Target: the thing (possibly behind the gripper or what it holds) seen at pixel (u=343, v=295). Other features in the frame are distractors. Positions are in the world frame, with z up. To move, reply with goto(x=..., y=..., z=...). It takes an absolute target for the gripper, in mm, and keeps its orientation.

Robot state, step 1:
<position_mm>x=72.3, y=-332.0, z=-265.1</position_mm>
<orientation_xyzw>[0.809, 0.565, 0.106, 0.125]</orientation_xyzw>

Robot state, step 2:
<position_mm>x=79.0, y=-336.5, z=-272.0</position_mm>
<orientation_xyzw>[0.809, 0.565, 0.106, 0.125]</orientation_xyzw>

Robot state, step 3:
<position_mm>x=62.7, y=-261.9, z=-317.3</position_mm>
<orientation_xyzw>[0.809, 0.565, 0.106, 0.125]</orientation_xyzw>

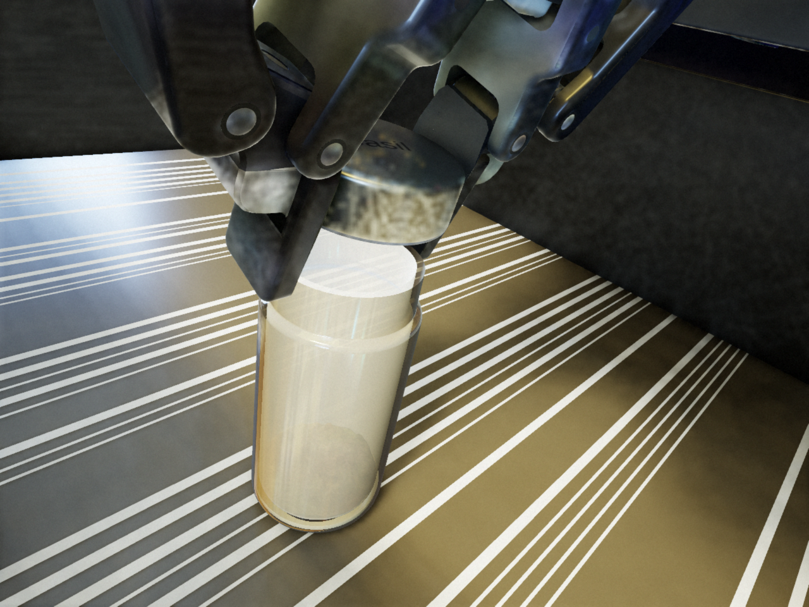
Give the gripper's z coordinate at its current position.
-317.3
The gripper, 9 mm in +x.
goto(x=71.7, y=-261.9, z=-317.3)
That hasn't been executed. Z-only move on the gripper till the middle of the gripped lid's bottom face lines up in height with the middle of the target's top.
goto(x=62.7, y=-261.9, z=-344.3)
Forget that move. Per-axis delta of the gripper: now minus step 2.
x=-16.3, y=74.6, z=-45.3
